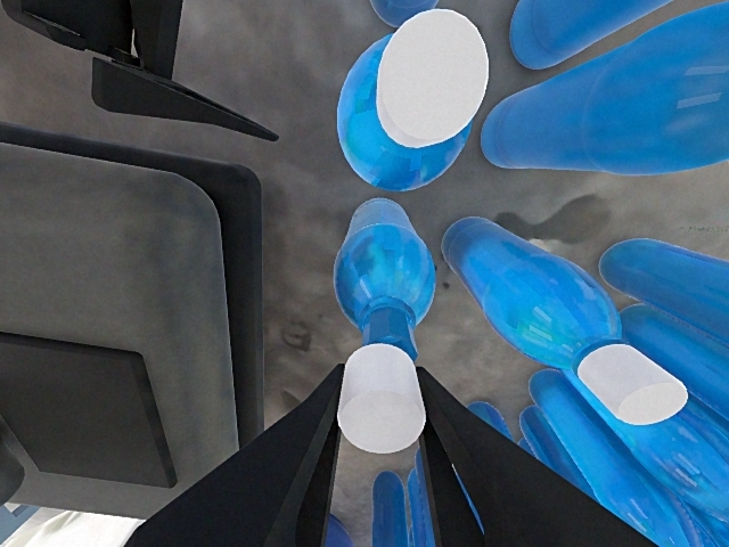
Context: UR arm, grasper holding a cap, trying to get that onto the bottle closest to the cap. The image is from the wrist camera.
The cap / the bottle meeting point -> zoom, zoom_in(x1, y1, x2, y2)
zoom_in(290, 310, 440, 460)
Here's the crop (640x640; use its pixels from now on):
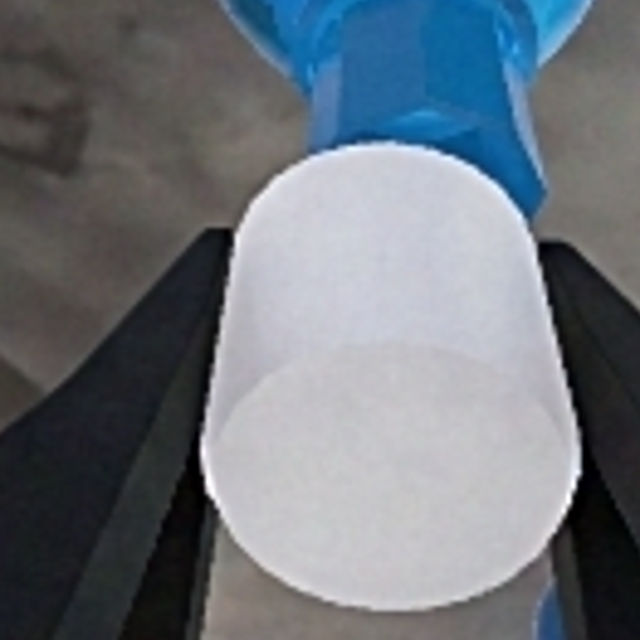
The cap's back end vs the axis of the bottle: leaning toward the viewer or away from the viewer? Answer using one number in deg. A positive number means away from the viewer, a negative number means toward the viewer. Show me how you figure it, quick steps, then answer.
Leading end at (383, 272)
20 mm back along its center line: (388, 440)
If it were straight, that would be at (387, 458)
The difference has a component of 17.2 px toward the viewer
At about 8.01 px/mm, that's 17.2 / 8.01 = 2.1 mm
Its back end leans asin(2.1 / 20) = 6° that way, so its leading end points away from the viewer
Final answer: -6
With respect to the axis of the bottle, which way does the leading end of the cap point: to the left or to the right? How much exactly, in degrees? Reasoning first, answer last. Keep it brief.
Leading end at (383, 272)
20 mm back along its center line: (388, 440)
If it were straight, that would be at (387, 458)
The difference has a component of 1.8 px to the right
At about 12.01 px/mm, that's 1.8 / 12.01 = 0.1 mm
Its back end leans asin(0.1 / 20) = 0° that way
Final answer: 0°
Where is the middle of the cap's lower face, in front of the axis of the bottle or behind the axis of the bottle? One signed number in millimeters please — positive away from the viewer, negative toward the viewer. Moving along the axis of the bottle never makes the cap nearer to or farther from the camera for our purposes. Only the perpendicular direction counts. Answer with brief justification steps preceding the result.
Leading end at (383, 272), bottle at (426, 194)
Gap along the axis ≈ 7.7 mm
Pushed straight on, it lands at (381, 216)
Its miss has a component of 21.0 px away from the viewer
Scale that way ≈ 7.14 px/mm
Offset = 21.0 / 7.14 = 2.9 mm
Final answer: 2.9
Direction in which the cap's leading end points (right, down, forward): [0.04, -0.32, 0.95]
